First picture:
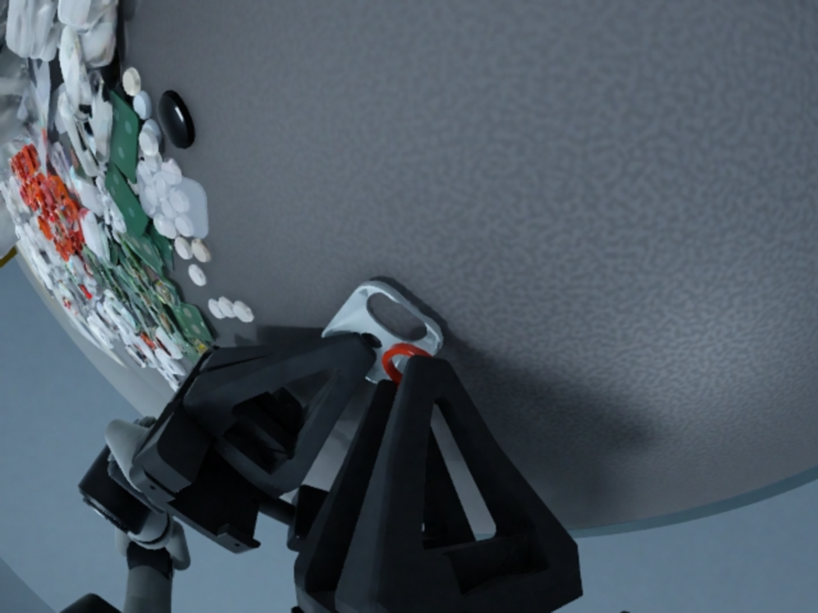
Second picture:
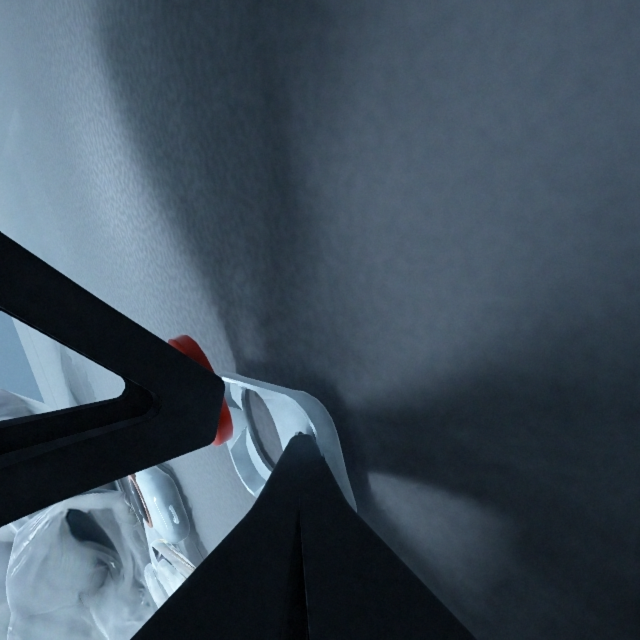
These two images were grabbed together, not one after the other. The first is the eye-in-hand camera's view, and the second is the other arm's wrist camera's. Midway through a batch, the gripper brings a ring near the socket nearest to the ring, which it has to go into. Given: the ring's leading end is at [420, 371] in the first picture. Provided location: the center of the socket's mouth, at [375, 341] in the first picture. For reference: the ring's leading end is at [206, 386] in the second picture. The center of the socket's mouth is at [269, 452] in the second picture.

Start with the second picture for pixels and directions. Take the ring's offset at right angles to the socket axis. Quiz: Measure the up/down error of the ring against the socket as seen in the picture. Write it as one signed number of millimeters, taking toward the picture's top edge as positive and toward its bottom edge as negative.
+20.7 mm
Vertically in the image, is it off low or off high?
High
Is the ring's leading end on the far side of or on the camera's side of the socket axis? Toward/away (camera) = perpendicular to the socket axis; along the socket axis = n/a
far side
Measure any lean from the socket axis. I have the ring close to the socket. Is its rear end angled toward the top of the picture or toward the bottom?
Bottom
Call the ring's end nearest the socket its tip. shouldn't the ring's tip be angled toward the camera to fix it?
no
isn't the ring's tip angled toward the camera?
yes
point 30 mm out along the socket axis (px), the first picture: [336, 402]
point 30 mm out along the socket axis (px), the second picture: [148, 517]
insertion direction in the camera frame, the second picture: [0.79, -0.31, 0.53]
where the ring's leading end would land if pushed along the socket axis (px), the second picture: [228, 377]
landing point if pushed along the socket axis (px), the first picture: [426, 358]
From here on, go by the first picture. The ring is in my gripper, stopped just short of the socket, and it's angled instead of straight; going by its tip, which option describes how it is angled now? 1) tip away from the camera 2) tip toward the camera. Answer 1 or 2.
1
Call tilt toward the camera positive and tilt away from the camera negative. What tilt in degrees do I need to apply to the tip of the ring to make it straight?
+1.8°
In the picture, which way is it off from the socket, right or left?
right
